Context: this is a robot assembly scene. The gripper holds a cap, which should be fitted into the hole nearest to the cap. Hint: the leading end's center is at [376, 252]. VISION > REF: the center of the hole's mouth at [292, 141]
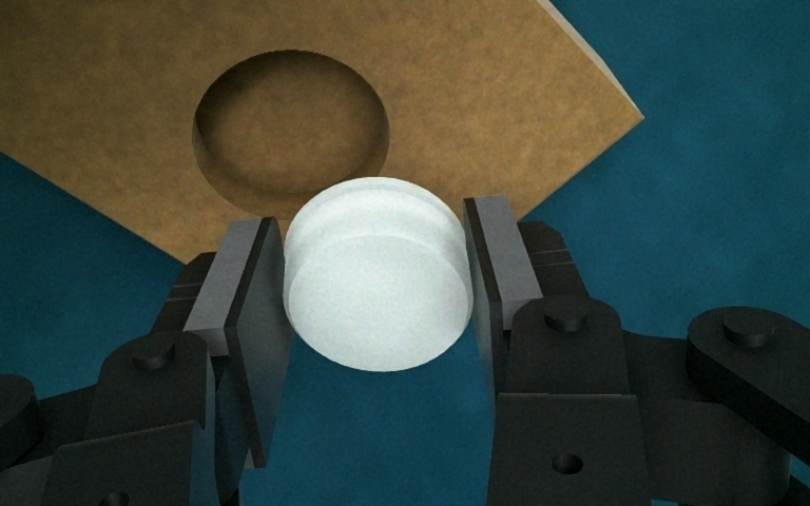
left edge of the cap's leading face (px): [285, 258]
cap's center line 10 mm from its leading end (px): [376, 288]
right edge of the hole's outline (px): [389, 131]
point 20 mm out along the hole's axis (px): [295, 203]
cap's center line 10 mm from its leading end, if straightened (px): [382, 290]
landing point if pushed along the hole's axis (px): [363, 179]
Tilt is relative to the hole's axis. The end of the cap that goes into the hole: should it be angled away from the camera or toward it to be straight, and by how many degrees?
Toward the camera, 3°
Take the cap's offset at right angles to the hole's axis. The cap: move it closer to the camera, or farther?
Closer
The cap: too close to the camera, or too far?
Too far
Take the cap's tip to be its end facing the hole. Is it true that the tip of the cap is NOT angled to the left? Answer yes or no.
yes
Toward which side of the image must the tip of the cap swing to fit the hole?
Left
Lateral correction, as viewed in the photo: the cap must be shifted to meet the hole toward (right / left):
Left
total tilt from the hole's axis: 7 degrees
